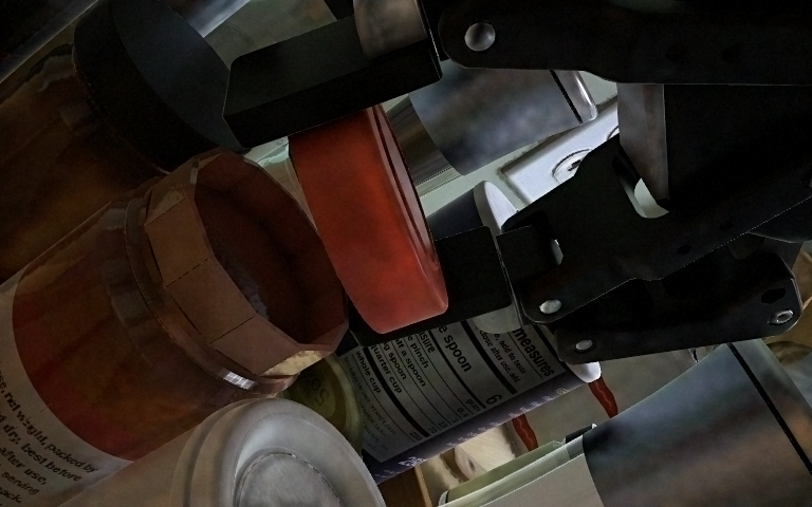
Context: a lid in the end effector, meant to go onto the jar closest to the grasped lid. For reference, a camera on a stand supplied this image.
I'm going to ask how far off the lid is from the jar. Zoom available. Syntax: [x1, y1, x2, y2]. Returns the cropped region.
[120, 0, 550, 430]
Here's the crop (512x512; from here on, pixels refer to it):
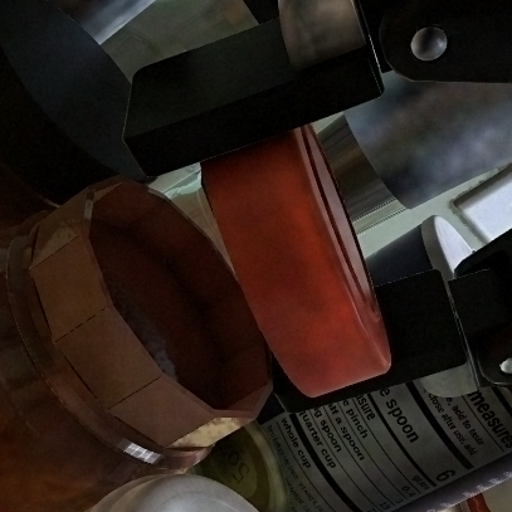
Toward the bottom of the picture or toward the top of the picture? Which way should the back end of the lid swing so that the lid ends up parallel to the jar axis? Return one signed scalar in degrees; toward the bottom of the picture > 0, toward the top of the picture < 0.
-12
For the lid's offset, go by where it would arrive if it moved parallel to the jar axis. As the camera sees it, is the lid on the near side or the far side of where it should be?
the far side
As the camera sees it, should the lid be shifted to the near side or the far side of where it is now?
the near side
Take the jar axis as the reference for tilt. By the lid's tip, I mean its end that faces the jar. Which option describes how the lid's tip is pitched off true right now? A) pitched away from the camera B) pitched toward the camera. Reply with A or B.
B
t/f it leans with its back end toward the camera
false
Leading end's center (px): (261, 248)
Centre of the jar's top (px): (188, 294)
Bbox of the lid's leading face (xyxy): [192, 98, 318, 398]
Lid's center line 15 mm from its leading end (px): (341, 218)
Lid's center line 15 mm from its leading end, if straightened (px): (331, 203)
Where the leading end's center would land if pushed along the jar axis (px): (199, 289)
